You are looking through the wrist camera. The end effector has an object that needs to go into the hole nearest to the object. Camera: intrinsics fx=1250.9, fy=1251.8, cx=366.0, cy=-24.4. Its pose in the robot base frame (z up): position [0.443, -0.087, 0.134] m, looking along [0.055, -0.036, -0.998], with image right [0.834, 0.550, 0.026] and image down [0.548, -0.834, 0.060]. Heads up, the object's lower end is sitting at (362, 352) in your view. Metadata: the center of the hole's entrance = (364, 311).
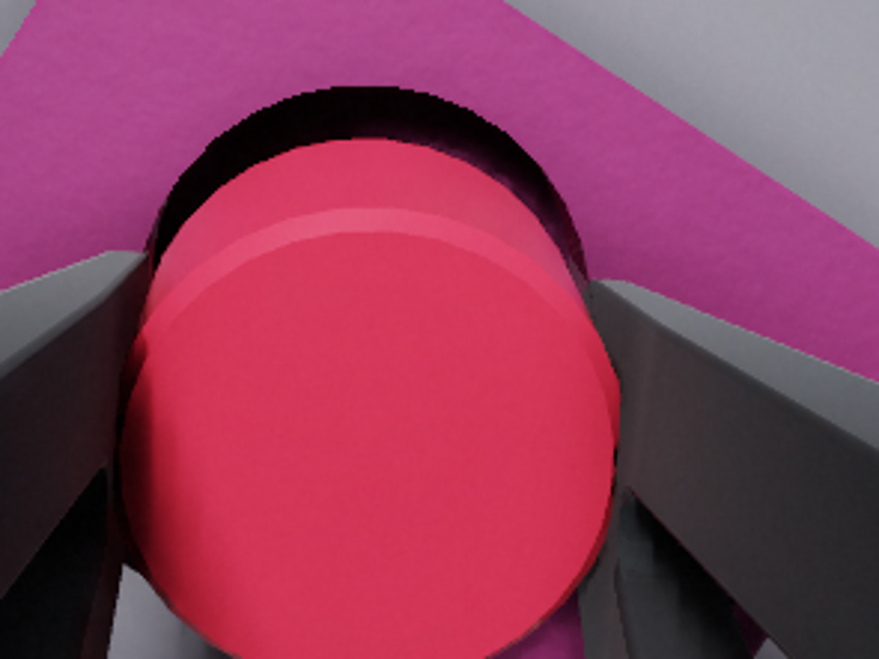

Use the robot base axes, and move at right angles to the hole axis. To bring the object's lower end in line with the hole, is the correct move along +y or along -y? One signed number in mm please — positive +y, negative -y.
+2

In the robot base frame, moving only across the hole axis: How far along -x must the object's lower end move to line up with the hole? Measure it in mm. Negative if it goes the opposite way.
+1

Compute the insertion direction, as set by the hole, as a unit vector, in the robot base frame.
[0.00, 0.00, -1.00]
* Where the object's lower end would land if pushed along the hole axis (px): (361, 335)
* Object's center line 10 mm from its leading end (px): (366, 429)
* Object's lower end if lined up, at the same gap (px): (365, 327)
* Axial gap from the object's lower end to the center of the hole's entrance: 3 mm
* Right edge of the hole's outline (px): (590, 294)
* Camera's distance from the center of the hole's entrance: 9.1 cm

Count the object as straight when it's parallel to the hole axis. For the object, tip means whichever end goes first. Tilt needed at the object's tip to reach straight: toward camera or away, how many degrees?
Away, 6°

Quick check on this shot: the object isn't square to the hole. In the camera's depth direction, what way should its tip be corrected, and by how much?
Away from the camera, 6°

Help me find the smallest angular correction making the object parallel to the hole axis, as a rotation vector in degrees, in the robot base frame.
[-5, -3, 0]
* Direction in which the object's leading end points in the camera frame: [-0.03, -0.16, 0.99]

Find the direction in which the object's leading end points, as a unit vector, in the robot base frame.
[-0.06, 0.09, -0.99]
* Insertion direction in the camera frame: [-0.03, -0.06, 1.00]

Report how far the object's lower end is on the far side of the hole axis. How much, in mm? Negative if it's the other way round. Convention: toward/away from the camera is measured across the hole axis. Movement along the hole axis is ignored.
+2

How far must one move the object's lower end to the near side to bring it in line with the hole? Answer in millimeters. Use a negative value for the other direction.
+2
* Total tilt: 6°
